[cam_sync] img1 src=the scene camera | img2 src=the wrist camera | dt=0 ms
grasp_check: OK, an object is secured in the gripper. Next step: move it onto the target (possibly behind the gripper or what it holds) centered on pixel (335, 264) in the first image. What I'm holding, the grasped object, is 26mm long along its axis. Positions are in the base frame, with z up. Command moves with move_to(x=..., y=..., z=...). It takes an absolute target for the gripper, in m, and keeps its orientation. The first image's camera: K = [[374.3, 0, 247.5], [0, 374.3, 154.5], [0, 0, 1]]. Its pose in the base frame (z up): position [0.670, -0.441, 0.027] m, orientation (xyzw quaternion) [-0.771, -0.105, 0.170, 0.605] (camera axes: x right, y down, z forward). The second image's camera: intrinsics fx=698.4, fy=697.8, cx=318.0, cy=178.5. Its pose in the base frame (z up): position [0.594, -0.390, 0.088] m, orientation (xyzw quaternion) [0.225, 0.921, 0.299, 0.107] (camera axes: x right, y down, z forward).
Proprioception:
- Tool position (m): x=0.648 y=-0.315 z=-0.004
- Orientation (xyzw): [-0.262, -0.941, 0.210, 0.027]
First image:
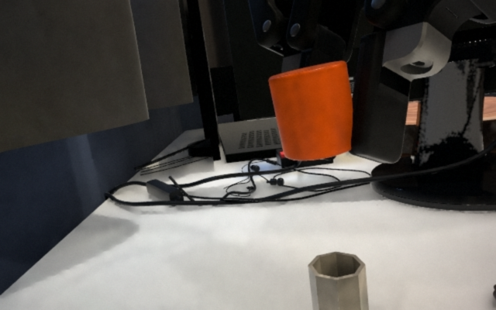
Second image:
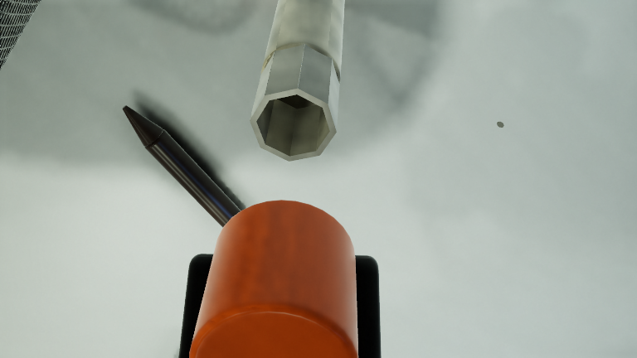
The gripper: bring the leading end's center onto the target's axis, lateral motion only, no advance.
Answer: move_to(x=0.650, y=-0.317, z=-0.004)

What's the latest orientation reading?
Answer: [-0.262, -0.941, 0.210, 0.027]

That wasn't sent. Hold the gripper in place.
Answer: move_to(x=0.648, y=-0.315, z=-0.004)
